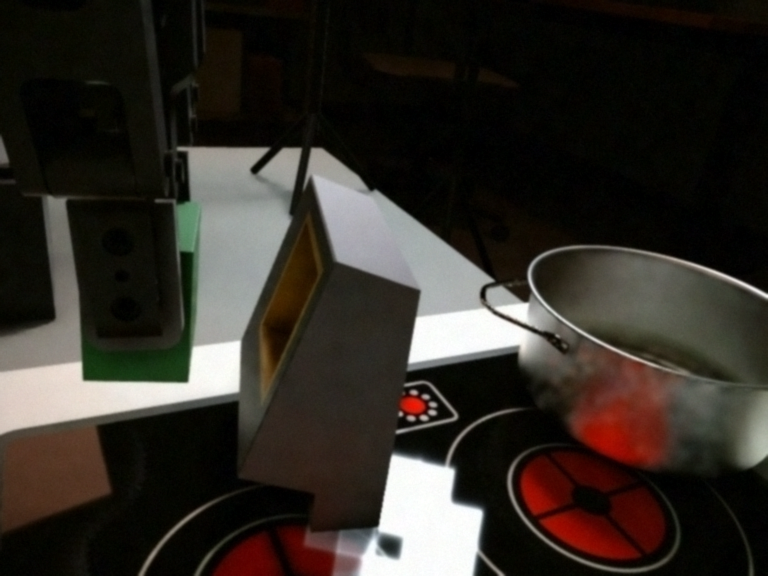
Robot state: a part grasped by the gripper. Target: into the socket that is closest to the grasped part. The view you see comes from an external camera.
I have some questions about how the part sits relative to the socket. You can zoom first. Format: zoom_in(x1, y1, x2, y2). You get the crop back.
zoom_in(0, 146, 430, 576)
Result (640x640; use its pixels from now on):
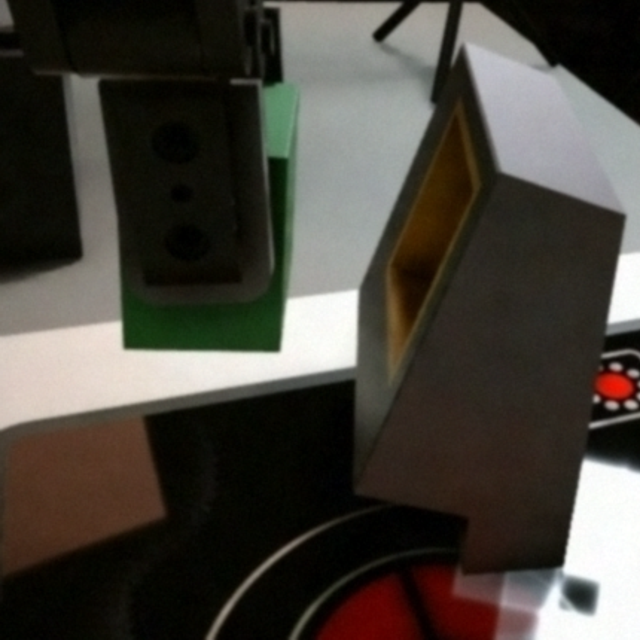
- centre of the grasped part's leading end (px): (290, 212)
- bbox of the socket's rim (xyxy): [390, 111, 473, 369]
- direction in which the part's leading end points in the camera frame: [0.97, 0.06, 0.25]
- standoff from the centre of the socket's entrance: 27.5 mm
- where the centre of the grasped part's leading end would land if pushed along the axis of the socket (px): (428, 254)
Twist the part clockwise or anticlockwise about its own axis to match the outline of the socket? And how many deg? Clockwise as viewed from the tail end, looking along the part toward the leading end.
1° clockwise
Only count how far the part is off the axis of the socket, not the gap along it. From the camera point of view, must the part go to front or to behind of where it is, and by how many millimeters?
To behind, 7.7 mm
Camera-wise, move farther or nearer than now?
Farther
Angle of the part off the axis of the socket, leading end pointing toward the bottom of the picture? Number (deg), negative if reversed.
-14
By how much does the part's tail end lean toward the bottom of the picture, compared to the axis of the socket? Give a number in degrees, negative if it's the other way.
14
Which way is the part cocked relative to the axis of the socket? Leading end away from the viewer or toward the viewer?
toward
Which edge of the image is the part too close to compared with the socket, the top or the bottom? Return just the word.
bottom
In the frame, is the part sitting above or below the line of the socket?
Below
